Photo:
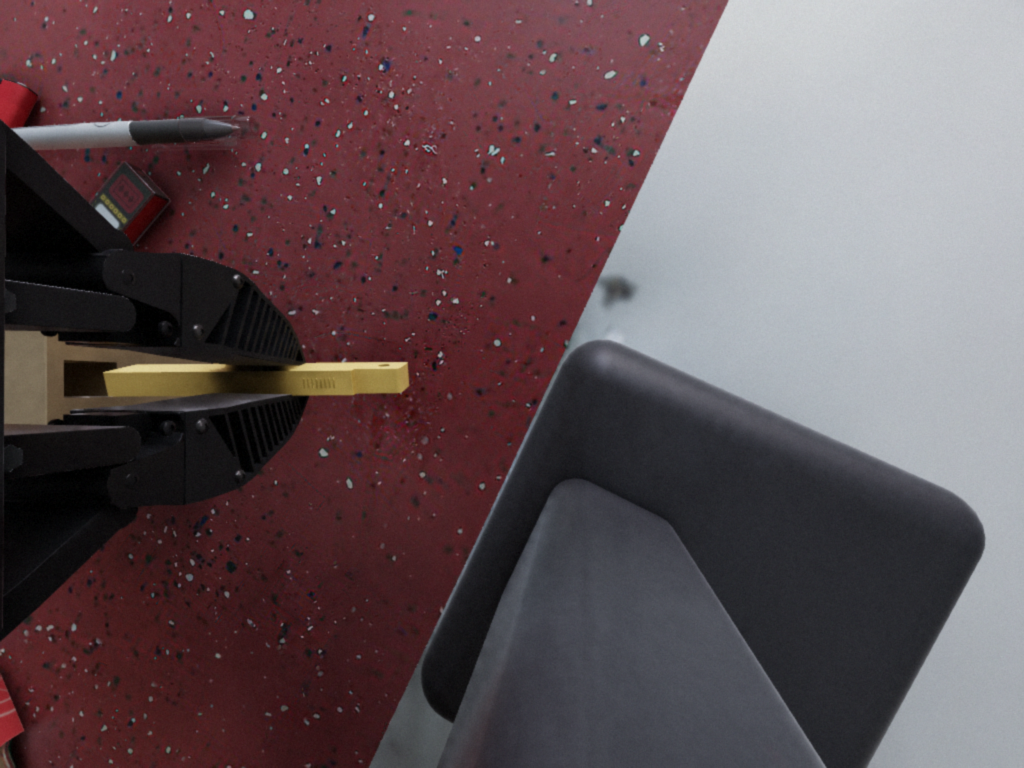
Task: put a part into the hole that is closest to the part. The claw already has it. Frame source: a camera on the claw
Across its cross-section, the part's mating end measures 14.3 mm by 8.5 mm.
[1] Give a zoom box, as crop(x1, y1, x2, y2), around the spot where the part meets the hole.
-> crop(0, 240, 300, 540)
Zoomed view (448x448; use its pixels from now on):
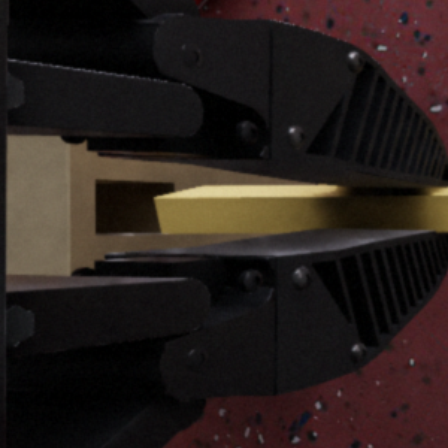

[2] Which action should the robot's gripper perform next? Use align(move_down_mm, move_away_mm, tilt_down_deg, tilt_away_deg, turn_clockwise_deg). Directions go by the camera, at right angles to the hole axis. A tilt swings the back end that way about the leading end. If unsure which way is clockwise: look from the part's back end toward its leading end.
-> align(-0.3, 1.7, 0, -5, 13)

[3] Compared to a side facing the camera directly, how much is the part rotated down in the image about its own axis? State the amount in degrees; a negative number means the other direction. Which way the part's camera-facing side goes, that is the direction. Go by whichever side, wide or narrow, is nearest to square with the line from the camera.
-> 12

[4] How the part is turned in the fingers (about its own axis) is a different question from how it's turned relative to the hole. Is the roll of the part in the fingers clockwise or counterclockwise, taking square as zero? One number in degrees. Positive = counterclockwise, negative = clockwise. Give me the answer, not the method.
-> 13
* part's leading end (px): (181, 209)
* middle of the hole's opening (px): (137, 208)
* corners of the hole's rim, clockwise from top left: (95, 179), (174, 182), (174, 234), (95, 236)
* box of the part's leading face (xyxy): [151, 186, 209, 233]
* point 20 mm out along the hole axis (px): (208, 207)

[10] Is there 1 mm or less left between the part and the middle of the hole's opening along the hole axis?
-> no
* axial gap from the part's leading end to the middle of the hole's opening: 14.4 mm
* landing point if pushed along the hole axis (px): (129, 209)
